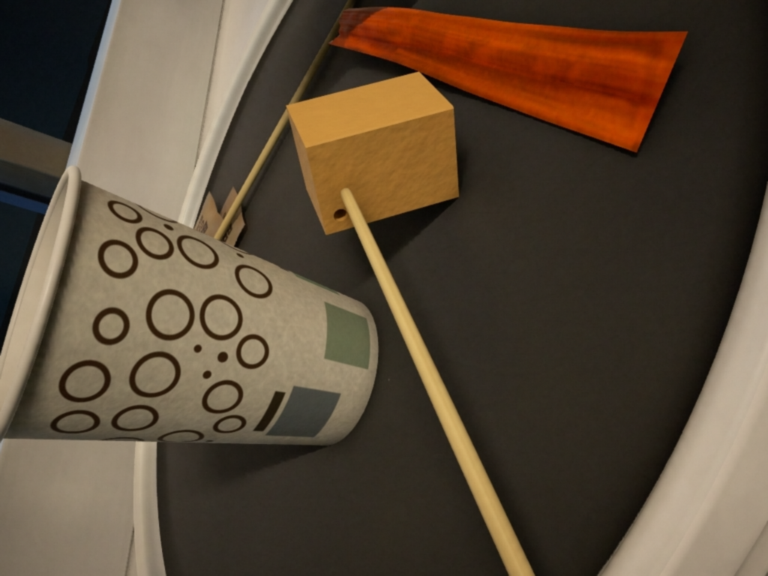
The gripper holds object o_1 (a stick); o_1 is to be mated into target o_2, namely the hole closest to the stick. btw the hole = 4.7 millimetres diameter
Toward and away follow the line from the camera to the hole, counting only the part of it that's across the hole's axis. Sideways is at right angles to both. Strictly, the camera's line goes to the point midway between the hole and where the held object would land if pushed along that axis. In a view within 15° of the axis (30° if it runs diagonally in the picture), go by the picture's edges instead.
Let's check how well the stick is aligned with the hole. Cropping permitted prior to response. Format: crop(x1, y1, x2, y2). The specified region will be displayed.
crop(280, 120, 410, 250)
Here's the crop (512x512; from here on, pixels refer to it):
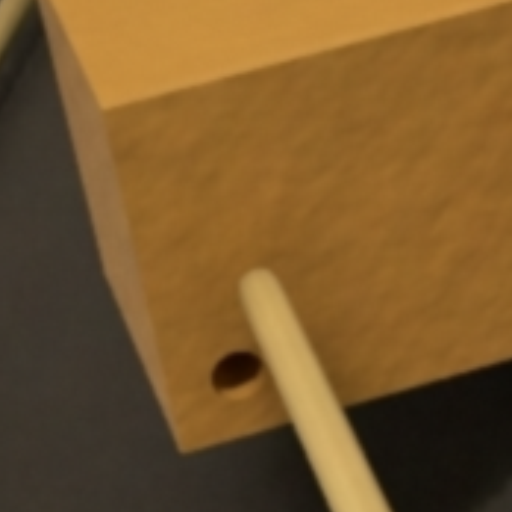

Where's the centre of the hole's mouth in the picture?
(238, 375)

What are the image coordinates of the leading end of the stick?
(255, 279)

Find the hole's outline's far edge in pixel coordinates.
(249, 396)

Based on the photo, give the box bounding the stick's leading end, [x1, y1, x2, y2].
[234, 261, 275, 296]

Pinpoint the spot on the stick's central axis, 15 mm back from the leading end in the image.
(310, 399)

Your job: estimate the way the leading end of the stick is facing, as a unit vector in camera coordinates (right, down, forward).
[-0.33, -0.72, 0.62]

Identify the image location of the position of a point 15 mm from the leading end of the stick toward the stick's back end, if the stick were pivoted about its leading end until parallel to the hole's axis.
(303, 373)

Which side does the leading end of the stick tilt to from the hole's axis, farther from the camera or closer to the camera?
closer

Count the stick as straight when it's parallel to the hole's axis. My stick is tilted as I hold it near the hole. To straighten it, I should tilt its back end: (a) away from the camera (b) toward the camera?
b

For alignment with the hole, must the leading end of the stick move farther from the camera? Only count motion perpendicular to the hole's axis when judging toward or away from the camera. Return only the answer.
yes

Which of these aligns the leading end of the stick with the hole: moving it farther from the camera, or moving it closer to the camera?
farther
